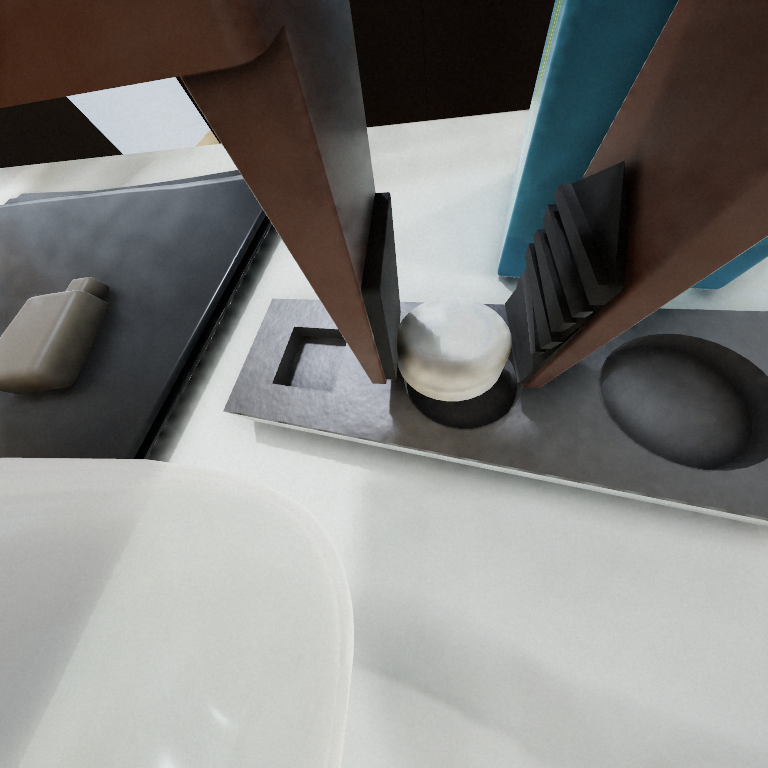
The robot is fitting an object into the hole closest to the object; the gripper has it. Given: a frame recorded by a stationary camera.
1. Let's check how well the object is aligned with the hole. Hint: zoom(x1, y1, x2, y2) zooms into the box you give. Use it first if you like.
zoom(350, 280, 590, 520)
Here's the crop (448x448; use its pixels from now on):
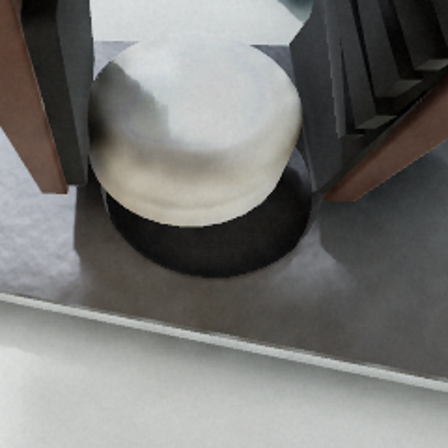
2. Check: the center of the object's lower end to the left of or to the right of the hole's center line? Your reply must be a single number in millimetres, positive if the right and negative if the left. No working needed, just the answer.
-4
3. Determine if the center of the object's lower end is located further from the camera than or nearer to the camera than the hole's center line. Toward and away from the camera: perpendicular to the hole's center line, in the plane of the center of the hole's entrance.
further
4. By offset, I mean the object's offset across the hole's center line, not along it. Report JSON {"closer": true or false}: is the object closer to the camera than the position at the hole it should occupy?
{"closer": false}
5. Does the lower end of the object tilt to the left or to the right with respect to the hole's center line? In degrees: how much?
left, 4°
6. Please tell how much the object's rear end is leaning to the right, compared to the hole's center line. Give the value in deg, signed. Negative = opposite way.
4
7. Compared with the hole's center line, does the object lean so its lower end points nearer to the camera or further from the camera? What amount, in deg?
nearer, 13°
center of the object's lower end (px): [182, 147]
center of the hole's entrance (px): [206, 171]
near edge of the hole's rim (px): [197, 277]
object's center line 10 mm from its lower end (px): [189, 104]
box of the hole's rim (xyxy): [100, 81, 324, 277]
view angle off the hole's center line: 24°
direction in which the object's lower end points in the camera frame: [0.11, 0.56, 0.82]
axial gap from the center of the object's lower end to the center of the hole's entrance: 4 mm
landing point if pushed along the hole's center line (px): [182, 157]
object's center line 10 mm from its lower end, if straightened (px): [183, 116]
